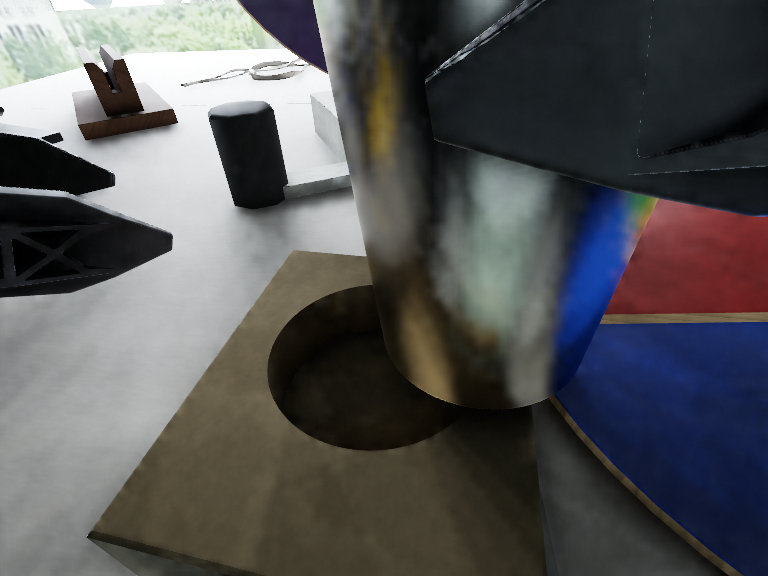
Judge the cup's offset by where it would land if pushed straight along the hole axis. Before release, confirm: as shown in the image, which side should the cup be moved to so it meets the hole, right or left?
Left
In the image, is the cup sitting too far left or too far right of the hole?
Right
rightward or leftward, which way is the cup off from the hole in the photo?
rightward
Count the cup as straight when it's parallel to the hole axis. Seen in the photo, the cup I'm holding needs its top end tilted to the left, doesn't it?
No
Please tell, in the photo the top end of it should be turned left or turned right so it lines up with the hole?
right
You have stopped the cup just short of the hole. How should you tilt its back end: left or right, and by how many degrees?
Right, 2°
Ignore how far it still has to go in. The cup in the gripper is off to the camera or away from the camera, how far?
Away from the camera, 4.3 mm.
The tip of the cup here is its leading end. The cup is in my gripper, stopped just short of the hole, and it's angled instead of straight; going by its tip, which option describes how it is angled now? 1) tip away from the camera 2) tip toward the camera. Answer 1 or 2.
2
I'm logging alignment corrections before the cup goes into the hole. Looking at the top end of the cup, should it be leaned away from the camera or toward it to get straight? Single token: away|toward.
toward
